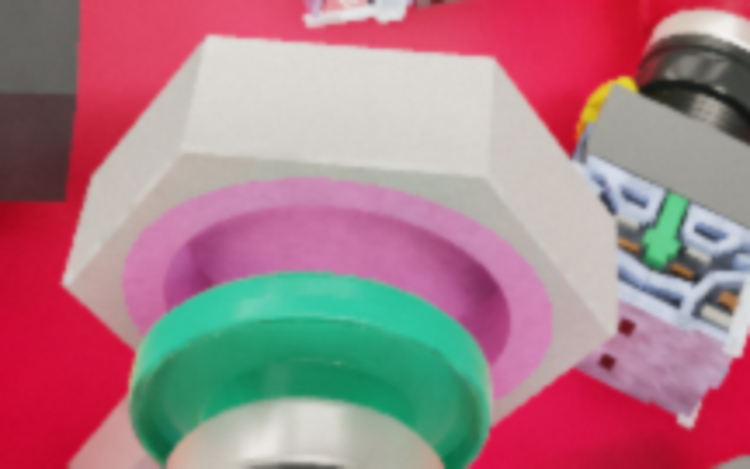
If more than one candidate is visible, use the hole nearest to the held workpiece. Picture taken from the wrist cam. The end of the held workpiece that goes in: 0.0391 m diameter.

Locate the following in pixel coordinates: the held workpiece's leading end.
[313, 356]

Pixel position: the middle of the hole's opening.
[336, 312]

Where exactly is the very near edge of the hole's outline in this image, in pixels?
[350, 208]

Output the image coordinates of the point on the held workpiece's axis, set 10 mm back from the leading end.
[308, 440]

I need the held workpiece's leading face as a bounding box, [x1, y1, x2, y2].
[153, 259, 472, 443]

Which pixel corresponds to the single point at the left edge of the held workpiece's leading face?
[153, 345]

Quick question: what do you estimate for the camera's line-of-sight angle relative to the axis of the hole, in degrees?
57.8 deg

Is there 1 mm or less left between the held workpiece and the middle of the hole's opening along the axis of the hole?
No

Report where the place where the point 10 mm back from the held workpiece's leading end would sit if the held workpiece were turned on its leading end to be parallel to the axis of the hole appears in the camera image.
[301, 441]

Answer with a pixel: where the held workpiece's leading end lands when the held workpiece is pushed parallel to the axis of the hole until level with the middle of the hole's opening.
[325, 272]

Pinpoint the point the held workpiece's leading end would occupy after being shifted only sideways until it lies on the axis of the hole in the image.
[324, 396]

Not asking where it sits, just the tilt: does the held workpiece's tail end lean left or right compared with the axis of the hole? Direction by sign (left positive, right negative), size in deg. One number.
-4.4

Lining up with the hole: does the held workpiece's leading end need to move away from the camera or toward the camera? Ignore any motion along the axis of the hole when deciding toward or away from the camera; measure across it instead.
Away
